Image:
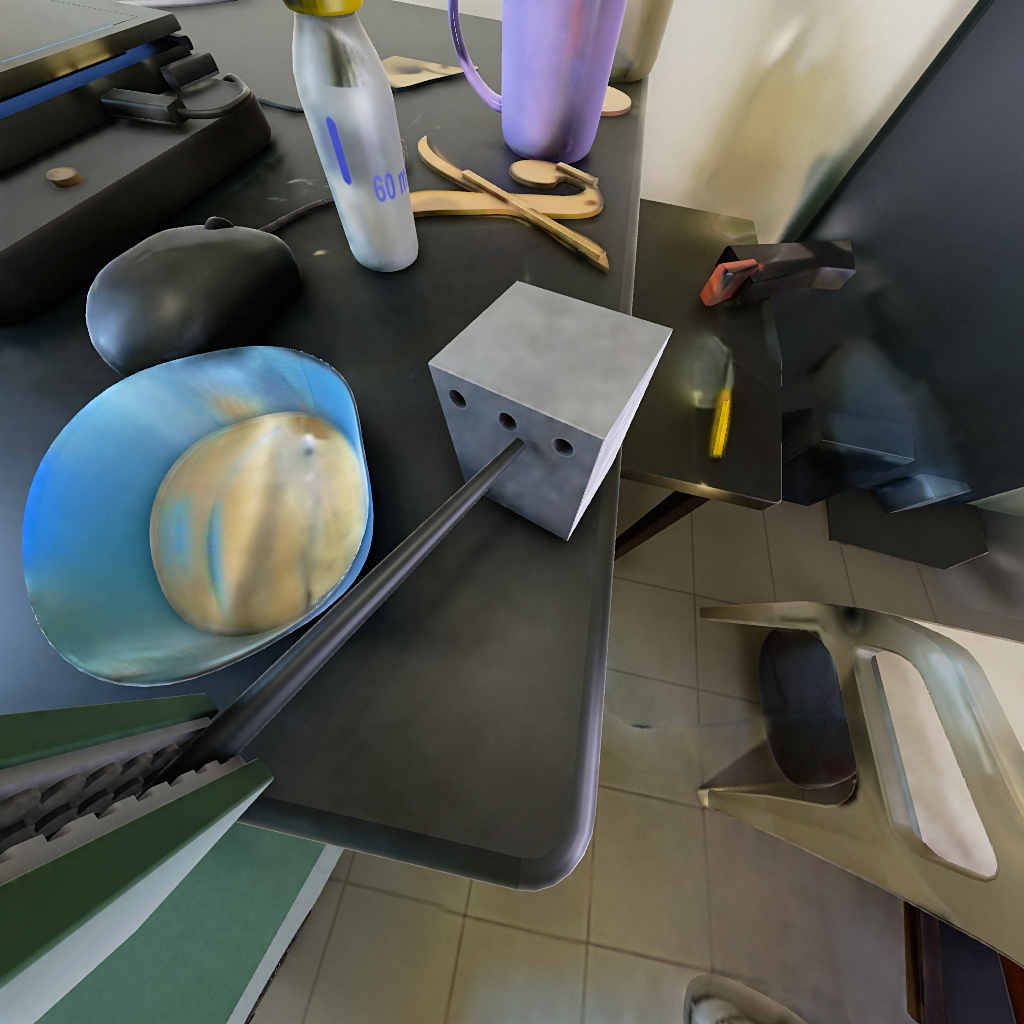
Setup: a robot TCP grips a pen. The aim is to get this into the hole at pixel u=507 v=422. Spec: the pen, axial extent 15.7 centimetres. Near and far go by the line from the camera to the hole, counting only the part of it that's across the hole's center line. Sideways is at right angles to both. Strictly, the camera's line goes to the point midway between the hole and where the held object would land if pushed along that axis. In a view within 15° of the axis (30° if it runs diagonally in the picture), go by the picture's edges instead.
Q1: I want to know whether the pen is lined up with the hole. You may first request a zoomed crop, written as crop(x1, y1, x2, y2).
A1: crop(430, 380, 570, 520)
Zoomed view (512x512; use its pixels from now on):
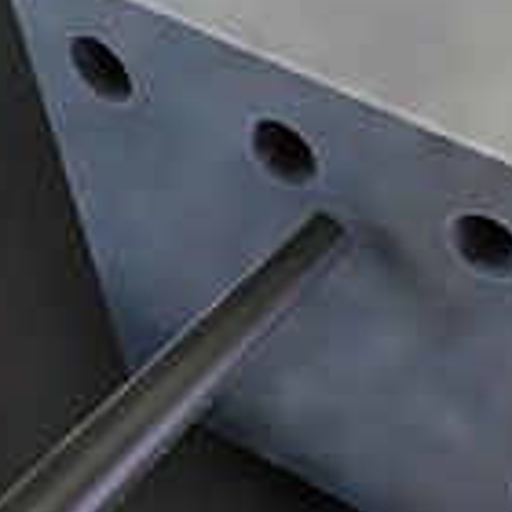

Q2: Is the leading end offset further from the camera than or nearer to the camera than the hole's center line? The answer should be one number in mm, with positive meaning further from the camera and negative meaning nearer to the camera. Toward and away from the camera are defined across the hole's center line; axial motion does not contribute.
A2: 0.4

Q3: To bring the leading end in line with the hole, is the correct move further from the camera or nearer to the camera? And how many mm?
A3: Nearer, 0.4 mm

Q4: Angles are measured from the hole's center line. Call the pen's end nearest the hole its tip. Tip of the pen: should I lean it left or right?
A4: Left.

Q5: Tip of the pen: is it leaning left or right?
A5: Right.

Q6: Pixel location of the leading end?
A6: (338, 225)

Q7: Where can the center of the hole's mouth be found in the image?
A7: (283, 153)

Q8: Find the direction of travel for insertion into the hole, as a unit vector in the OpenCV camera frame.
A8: [0.53, -0.76, 0.37]

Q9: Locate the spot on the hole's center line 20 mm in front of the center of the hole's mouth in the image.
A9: (118, 354)

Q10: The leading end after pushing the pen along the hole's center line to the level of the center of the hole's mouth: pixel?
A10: (347, 212)
